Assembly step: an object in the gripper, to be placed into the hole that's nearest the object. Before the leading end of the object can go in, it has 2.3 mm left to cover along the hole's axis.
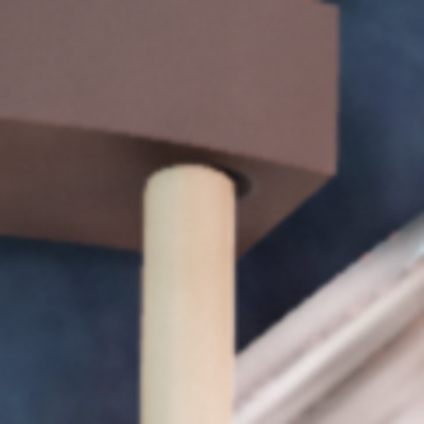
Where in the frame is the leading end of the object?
(189, 173)
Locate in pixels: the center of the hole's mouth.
(207, 184)
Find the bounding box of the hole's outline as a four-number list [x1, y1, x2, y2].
[163, 165, 252, 201]
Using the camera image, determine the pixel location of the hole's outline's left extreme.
(163, 181)
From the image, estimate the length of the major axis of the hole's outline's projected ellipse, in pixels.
88 px
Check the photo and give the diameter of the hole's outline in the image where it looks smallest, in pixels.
35 px
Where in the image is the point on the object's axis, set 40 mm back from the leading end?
(187, 382)
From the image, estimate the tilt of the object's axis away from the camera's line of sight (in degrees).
70 degrees
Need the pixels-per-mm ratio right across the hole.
5.1
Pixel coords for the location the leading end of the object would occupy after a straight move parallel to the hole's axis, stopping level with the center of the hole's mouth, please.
(190, 163)
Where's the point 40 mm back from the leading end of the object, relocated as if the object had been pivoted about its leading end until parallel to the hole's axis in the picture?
(173, 379)
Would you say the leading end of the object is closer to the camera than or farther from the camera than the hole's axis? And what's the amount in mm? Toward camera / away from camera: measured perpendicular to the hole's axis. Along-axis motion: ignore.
Closer, 9 mm
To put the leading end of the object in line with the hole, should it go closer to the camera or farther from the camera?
Farther
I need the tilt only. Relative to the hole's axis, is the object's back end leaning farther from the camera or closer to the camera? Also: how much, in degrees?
Farther, 5 degrees
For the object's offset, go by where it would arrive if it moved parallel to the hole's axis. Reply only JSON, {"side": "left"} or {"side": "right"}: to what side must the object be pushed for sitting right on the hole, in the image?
{"side": "right"}
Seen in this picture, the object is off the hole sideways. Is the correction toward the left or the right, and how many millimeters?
Toward the right, 4 mm
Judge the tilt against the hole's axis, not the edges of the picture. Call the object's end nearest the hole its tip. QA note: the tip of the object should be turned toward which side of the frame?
Right
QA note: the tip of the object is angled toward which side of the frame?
Left
